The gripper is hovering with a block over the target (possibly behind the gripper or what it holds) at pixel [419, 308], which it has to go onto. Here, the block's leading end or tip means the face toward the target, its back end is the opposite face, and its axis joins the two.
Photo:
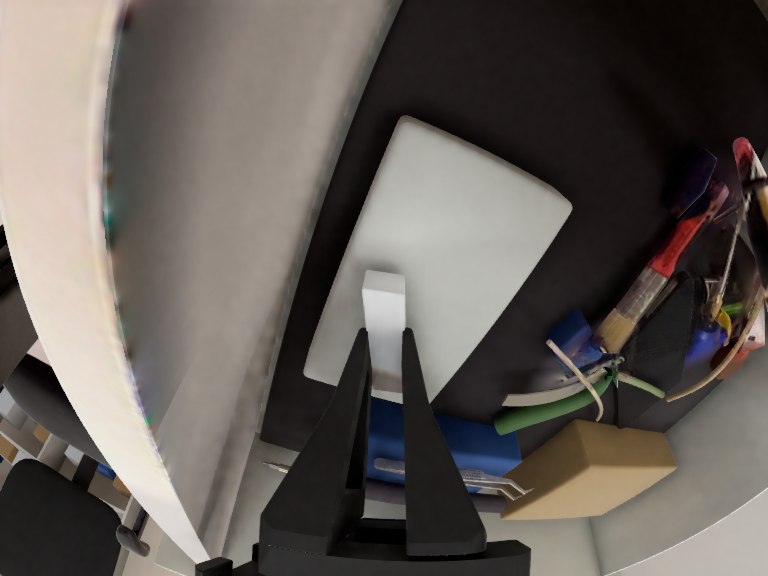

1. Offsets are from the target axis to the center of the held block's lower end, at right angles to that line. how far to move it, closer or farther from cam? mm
closer, 5.3 mm
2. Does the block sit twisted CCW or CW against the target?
It sits twisted 24° CCW.
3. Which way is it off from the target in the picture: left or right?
Left
